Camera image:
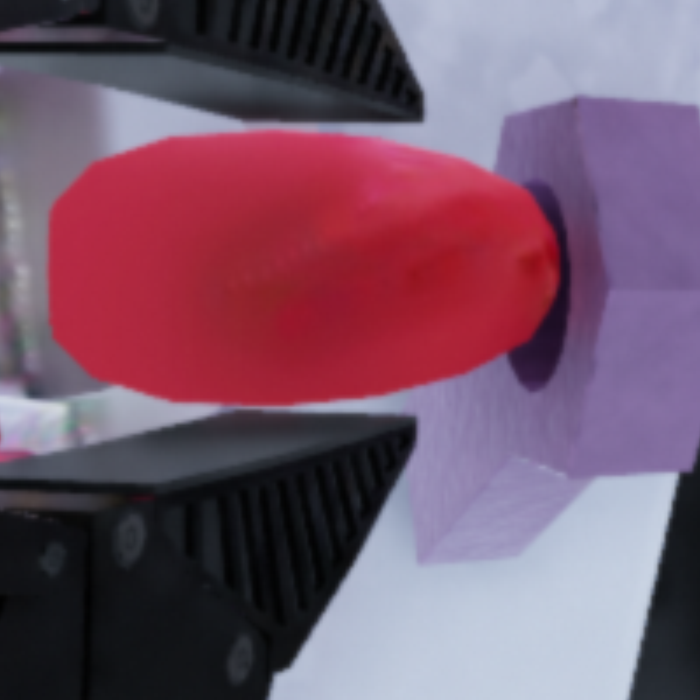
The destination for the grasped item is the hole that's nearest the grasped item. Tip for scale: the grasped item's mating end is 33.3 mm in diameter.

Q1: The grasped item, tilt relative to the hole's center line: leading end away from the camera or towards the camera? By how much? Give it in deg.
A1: towards, 5.6°
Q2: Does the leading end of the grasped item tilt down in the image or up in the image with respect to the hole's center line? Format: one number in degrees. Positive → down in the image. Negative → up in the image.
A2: -1.2
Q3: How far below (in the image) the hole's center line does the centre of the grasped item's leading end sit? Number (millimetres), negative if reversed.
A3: -3
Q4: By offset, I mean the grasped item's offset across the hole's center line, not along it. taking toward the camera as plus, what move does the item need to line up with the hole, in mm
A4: -15 mm
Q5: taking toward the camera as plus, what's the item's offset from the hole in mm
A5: +15 mm
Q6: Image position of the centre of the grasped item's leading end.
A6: [554, 265]
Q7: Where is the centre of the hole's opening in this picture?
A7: [532, 284]
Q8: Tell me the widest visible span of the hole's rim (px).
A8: 216 px
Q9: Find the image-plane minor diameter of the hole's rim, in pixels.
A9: 70 px
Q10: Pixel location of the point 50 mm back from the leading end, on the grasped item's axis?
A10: [195, 268]
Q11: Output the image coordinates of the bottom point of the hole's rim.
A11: [531, 392]
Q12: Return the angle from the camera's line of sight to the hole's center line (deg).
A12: 71.2°
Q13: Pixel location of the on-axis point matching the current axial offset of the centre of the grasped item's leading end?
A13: [522, 284]
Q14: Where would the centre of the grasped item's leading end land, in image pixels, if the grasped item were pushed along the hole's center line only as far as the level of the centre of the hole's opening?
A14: [564, 265]
